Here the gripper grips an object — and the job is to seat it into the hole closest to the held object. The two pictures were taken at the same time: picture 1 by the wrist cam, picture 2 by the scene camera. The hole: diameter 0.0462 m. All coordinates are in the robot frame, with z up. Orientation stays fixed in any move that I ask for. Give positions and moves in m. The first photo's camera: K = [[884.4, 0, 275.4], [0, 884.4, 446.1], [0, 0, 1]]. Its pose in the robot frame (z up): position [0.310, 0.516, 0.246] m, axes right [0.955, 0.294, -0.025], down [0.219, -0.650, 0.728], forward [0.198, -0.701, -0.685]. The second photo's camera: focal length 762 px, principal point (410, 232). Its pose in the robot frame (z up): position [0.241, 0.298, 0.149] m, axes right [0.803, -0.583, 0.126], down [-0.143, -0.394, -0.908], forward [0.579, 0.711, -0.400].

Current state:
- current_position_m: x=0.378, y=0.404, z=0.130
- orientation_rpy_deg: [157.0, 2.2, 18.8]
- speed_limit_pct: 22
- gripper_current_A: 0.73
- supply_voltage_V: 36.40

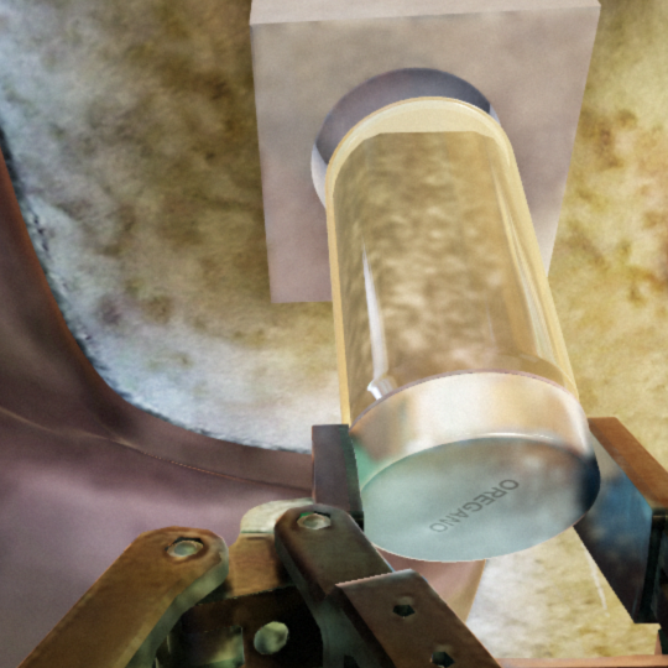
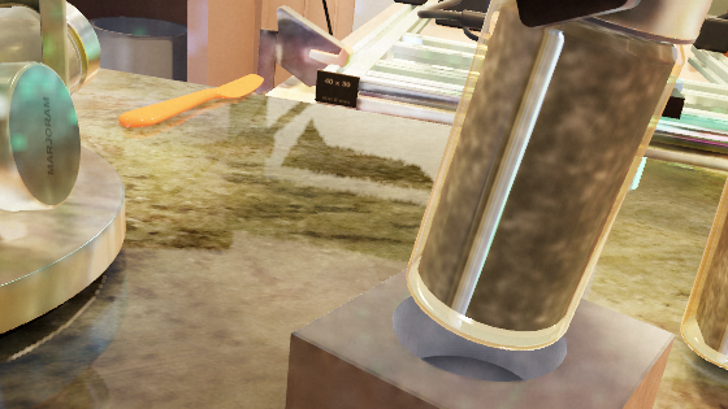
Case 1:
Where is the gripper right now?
x=0.378, y=0.404, z=0.130
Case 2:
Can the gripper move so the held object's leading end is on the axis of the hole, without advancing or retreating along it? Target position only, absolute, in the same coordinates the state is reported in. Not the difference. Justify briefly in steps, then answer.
Now at x=0.378, y=0.404, z=0.130
Move by x=-0.001, y=-0.001, z=0.000
x: 0.378 - 0.001 = 0.377
y: 0.404 - 0.001 = 0.403
z: 0.130 + 0.000 = 0.130
Final answer: x=0.377, y=0.403, z=0.130
